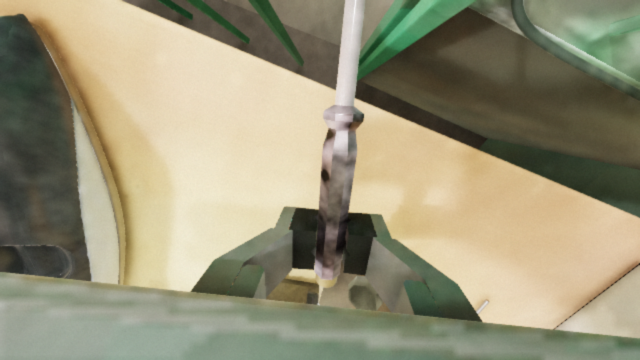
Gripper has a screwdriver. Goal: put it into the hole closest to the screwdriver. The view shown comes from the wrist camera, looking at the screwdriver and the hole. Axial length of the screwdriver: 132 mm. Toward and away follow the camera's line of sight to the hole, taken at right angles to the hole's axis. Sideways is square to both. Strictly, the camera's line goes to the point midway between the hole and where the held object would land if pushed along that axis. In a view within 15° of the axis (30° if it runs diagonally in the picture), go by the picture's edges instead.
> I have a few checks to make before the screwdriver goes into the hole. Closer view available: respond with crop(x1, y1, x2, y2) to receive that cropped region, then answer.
crop(250, 180, 430, 360)
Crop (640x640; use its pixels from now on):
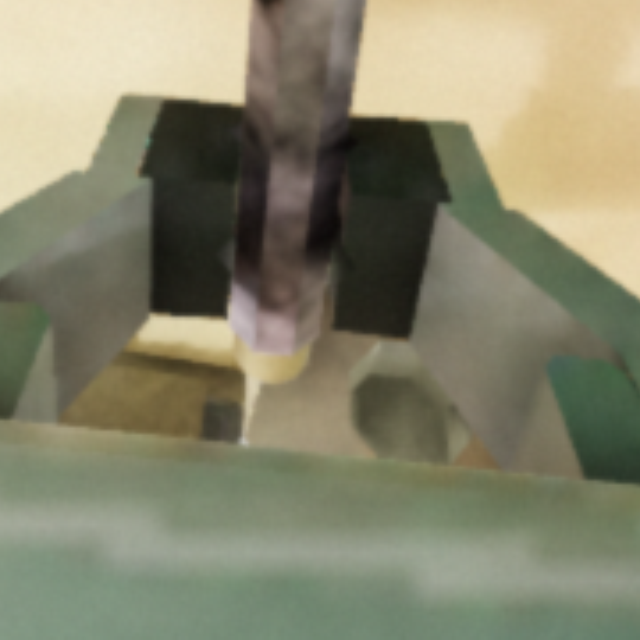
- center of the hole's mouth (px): [409, 403]
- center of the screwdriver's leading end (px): [270, 351]
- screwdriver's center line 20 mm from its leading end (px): [283, 232]
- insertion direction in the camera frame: [-0.01, 0.72, 0.69]
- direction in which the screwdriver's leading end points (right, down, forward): [-0.06, 0.91, 0.41]
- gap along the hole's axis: 2.1 mm
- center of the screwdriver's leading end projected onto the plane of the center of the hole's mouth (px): [269, 357]
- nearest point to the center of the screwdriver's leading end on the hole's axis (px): [412, 398]

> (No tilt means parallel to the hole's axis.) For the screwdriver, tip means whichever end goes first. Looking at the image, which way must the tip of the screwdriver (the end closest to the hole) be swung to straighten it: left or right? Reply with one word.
left

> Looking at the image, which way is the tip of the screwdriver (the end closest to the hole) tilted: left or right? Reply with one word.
right

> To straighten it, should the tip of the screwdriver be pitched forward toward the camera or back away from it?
The tip should be pitched back away from the camera.

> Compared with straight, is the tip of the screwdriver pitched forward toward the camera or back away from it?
The tip is pitched forward toward the camera.

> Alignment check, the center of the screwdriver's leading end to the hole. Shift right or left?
right
